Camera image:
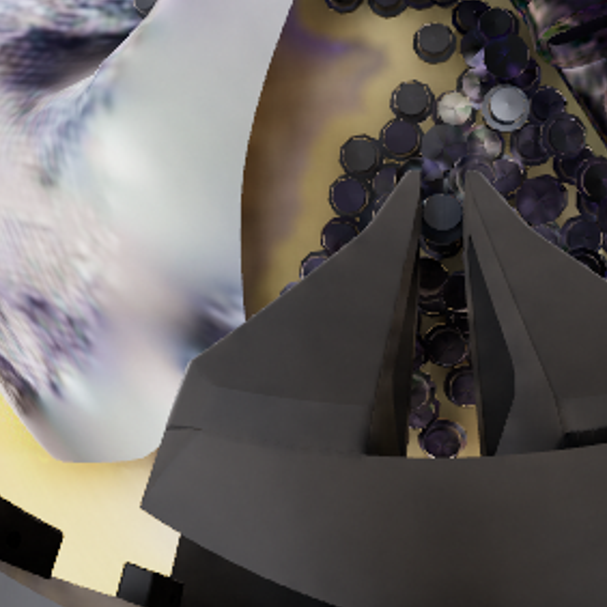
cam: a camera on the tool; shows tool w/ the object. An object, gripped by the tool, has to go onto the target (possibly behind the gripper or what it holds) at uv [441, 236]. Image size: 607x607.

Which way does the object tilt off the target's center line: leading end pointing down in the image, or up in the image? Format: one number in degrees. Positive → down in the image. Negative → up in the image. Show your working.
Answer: Leading end at (441, 219)
10 mm back along its center line: (443, 203)
If it were straight, that would be at (441, 219)
The difference has a component of 15.9 px up in the image
At about 4.41 px/mm, that's 15.9 / 4.41 = 3.6 mm
Its rear end leans asin(3.6 / 10) = 21° that way, so its leading end points down in the image
=> 21
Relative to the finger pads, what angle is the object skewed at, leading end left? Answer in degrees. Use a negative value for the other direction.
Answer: 1
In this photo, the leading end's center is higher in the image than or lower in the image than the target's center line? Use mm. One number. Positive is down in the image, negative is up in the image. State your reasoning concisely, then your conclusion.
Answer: Leading end at (441, 219), target at (441, 236)
Gap along the axis ≈ 10.2 mm
Pushed straight on, it lands at (441, 220)
Its miss has a component of 15.7 px up in the image
Scale that way ≈ 3.77 px/mm
Offset = 15.7 / 3.77 = 4.2 mm
=> -4.2
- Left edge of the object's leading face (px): (414, 219)
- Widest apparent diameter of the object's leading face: 55 px
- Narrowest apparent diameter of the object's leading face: 49 px
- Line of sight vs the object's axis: 22°
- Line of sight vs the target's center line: 1°
